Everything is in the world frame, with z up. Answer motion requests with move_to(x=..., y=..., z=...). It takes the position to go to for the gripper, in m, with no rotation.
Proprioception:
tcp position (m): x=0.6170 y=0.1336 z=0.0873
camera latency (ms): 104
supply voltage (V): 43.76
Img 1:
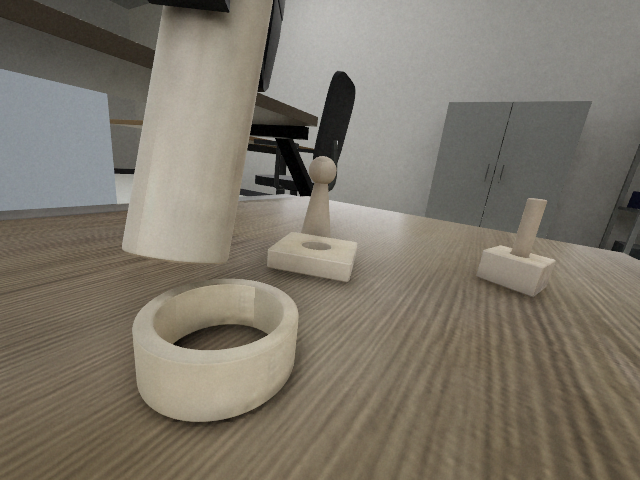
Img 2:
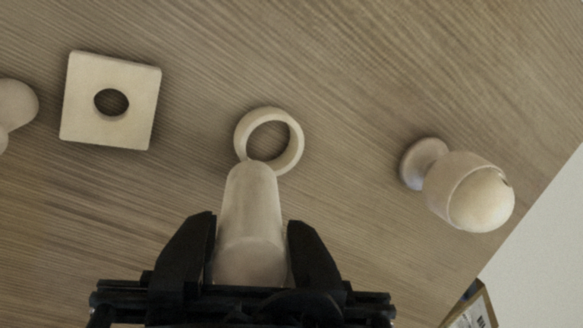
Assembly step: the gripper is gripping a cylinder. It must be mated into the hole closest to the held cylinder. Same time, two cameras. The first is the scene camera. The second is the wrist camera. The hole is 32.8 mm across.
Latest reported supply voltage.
43.76 V
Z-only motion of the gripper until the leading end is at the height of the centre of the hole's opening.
move_to(x=0.6170, y=0.1336, z=0.0788)
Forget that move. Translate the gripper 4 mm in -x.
move_to(x=0.6130, y=0.1336, z=0.0873)
